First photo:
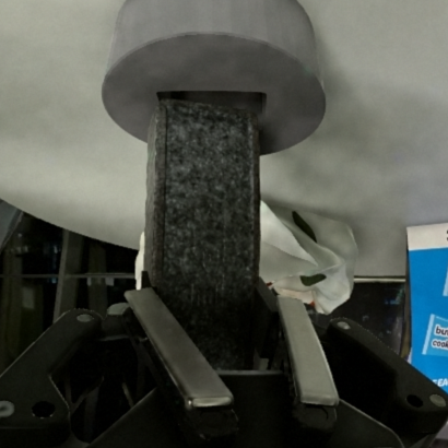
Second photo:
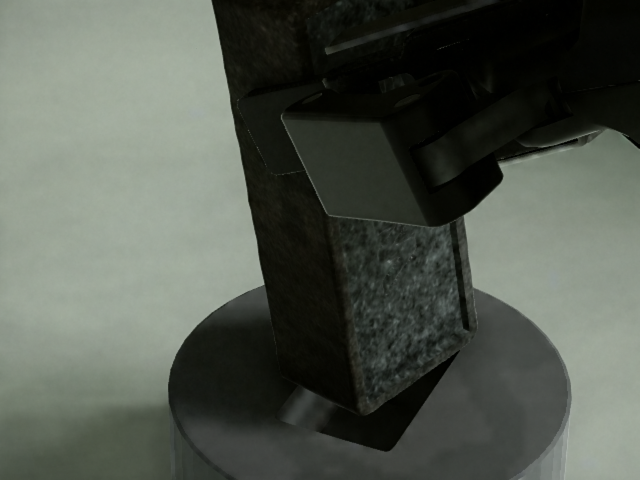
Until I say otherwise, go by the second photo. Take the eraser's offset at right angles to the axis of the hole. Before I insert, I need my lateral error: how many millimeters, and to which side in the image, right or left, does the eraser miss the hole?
3 mm, right
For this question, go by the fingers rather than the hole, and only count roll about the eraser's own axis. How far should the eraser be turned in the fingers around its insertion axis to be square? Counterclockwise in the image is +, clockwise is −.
6°
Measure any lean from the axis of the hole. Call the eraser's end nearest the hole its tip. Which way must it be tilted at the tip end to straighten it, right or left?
left
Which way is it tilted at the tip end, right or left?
right
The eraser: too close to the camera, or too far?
Too far
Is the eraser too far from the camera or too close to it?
Too far from the camera, by 5 mm.
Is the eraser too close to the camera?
No.
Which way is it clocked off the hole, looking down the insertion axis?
Clockwise
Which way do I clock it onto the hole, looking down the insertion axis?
Counterclockwise
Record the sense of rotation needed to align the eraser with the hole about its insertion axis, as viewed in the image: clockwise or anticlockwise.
anticlockwise
